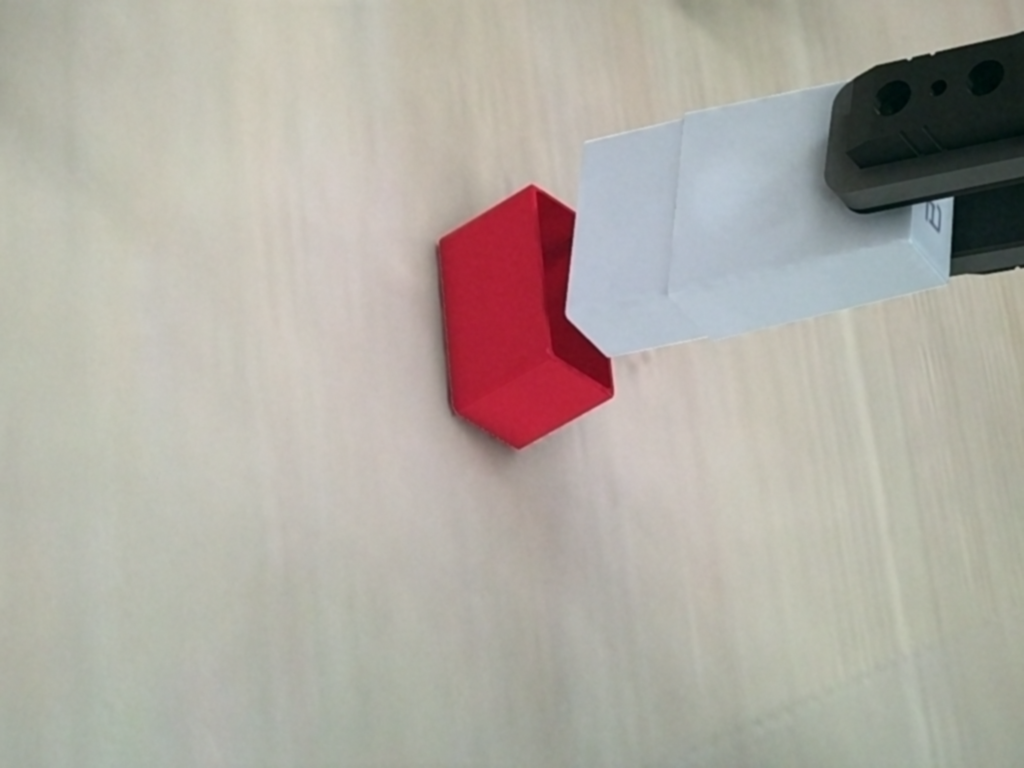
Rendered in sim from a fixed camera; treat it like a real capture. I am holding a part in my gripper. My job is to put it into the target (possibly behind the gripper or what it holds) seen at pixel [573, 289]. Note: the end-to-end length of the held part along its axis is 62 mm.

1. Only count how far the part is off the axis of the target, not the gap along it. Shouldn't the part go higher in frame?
No
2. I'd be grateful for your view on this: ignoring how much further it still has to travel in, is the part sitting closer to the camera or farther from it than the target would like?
closer
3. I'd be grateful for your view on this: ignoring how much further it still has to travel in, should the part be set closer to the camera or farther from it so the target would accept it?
farther
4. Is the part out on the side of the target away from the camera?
No
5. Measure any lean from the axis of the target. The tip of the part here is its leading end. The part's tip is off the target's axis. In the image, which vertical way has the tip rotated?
Up
